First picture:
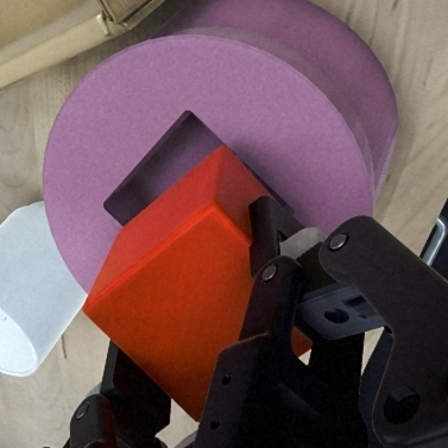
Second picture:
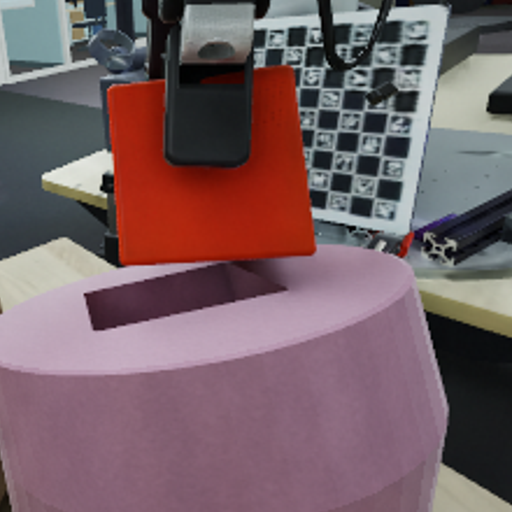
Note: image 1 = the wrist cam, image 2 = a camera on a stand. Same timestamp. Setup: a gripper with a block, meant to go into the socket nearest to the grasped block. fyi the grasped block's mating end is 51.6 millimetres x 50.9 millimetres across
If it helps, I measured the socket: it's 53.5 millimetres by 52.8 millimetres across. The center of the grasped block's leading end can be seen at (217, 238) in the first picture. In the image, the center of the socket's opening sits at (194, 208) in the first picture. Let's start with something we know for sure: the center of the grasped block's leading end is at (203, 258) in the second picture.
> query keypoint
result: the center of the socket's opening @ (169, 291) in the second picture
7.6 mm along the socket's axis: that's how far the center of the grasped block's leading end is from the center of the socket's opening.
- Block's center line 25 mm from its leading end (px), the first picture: (212, 272)
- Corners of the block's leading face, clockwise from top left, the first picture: (117, 230), (224, 141), (320, 247), (211, 326)
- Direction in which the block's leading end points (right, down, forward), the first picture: [0.11, -0.32, 0.94]
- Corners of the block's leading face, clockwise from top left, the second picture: (123, 260), (268, 251), (319, 255), (120, 267)
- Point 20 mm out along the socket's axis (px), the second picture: (154, 230)
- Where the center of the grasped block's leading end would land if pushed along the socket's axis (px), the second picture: (209, 281)
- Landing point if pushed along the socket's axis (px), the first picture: (222, 230)
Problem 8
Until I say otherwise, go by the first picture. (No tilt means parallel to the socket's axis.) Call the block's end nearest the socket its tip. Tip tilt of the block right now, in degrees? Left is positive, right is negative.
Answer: +10.7°
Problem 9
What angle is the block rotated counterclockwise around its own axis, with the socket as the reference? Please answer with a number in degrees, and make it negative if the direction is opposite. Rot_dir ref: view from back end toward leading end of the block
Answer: -6.9
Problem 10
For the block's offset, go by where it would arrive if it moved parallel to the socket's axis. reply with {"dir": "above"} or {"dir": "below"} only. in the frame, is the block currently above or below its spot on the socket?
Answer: {"dir": "below"}
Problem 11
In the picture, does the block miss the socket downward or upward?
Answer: It misses downward in the picture.
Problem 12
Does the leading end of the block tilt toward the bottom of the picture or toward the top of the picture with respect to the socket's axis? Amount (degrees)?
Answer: 1.4 degrees up
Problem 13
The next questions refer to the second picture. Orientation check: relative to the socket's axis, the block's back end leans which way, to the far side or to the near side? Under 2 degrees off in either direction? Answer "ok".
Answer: Far side
